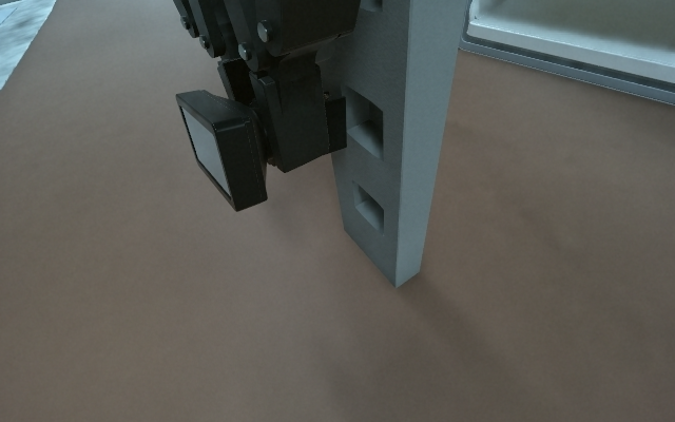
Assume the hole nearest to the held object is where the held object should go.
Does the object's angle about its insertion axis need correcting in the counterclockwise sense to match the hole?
No.

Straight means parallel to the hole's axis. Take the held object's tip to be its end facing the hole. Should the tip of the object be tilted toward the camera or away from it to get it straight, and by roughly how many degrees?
Toward the camera, 10°

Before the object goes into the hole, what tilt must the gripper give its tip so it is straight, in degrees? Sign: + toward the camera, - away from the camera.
+10°

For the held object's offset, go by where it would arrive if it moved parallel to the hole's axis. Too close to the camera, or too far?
Too far.

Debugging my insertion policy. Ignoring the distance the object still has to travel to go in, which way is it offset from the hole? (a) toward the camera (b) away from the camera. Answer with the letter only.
b

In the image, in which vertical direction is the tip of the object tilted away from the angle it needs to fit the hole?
Down

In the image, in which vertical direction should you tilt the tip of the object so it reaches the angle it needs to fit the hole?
Up

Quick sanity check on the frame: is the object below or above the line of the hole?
Above

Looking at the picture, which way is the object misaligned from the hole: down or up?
Up
